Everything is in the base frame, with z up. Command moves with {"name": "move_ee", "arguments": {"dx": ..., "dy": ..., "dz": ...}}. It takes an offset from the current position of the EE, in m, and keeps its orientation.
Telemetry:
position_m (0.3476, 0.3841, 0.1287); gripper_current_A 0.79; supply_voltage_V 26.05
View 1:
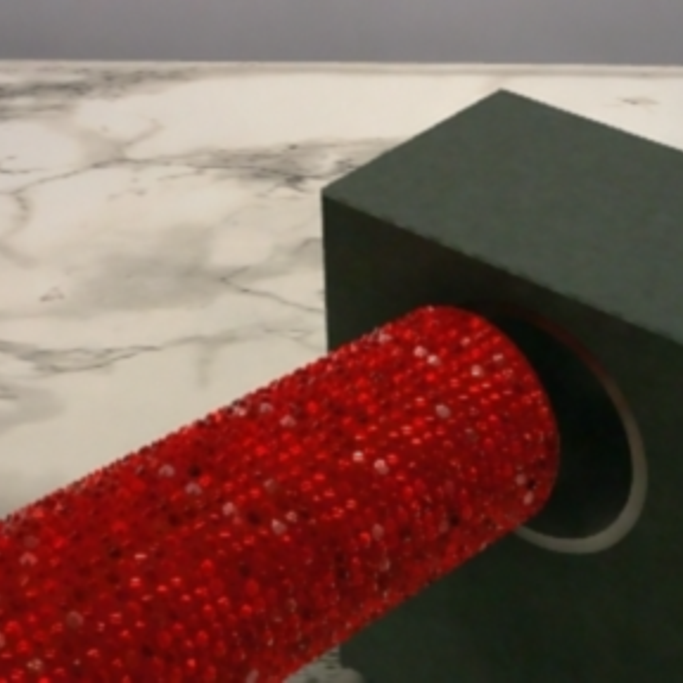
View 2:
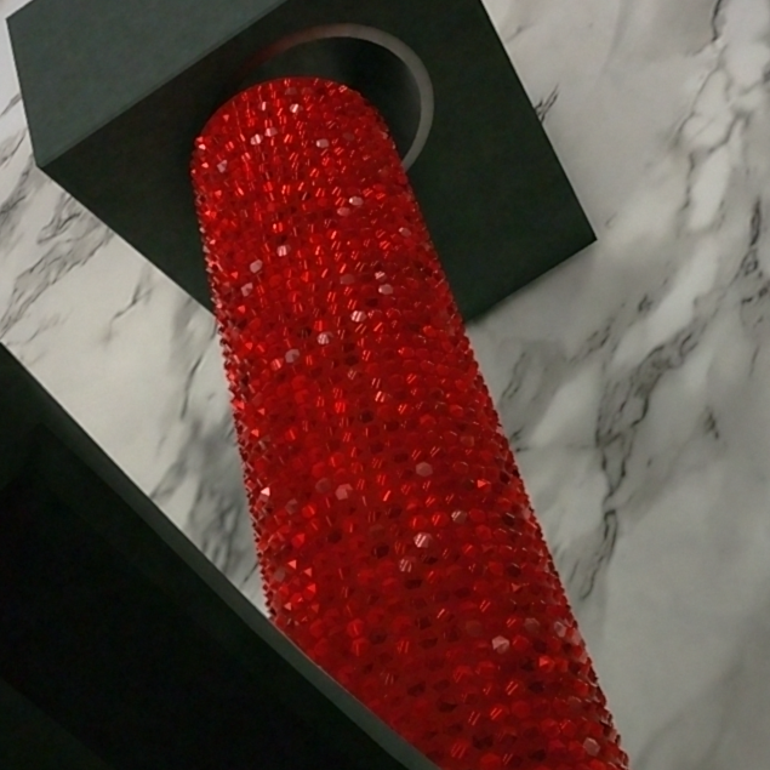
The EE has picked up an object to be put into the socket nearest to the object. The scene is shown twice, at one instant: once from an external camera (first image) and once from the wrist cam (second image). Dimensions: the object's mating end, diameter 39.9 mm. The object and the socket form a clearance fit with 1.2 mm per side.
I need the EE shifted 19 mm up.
{"name": "move_ee", "arguments": {"dx": 0.0000, "dy": 0.0000, "dz": 0.0190}}
